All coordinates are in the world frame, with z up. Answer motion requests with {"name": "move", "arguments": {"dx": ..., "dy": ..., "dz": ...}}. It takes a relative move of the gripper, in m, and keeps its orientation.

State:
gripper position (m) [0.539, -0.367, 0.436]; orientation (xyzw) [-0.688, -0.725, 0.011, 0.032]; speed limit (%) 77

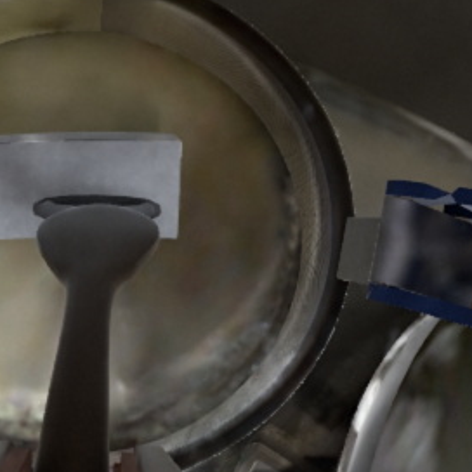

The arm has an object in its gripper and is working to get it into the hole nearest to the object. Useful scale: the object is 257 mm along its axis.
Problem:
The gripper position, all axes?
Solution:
[0.539, -0.367, 0.436]
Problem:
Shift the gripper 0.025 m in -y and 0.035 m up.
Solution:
{"name": "move", "arguments": {"dx": 0.000, "dy": -0.025, "dz": 0.035}}
